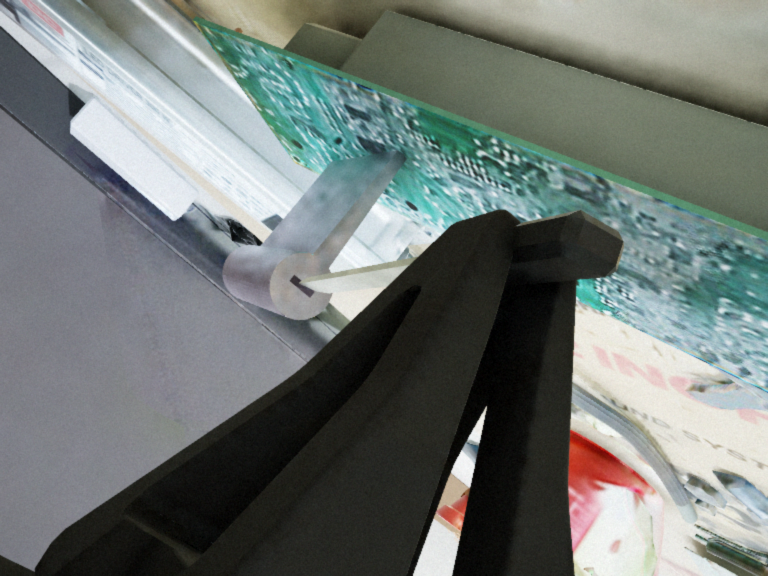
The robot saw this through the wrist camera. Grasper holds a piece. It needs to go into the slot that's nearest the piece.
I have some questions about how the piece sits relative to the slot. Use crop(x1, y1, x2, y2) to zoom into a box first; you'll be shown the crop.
crop(250, 230, 360, 340)
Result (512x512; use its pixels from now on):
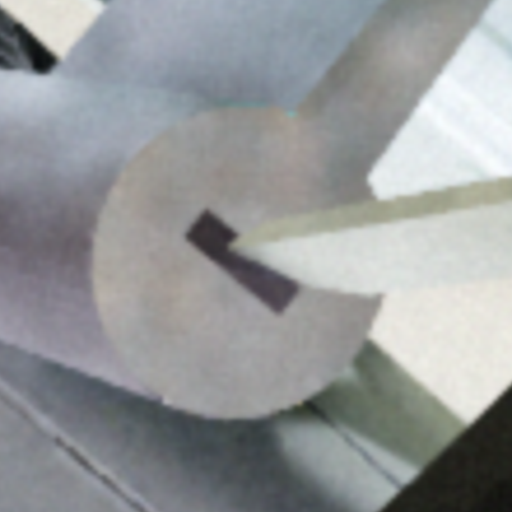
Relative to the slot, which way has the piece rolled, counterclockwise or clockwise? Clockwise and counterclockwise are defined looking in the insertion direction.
counterclockwise
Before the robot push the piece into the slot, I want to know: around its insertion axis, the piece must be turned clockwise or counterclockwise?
Clockwise
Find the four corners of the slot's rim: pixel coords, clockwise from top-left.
(206, 207), (301, 287), (279, 317), (183, 237)
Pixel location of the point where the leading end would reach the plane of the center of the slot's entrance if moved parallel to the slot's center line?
(251, 260)
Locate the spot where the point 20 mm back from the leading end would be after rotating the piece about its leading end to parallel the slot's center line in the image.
(408, 300)
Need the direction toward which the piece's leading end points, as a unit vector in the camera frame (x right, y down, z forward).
[-0.40, 0.05, 0.91]
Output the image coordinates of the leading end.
(270, 265)
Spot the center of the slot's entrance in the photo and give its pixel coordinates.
(243, 262)
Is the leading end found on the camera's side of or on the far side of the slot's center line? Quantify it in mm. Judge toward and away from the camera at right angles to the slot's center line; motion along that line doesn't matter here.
0.4 mm to the far side
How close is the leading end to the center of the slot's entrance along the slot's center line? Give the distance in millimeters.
3.2 mm
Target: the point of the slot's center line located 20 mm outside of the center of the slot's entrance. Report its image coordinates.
(375, 296)
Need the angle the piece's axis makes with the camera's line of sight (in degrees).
18.3
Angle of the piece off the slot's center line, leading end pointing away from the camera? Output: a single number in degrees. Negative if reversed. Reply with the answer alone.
+3.6
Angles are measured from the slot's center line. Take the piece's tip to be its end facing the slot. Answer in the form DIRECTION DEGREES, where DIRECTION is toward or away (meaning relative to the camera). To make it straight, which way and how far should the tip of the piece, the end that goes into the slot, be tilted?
toward 3.6
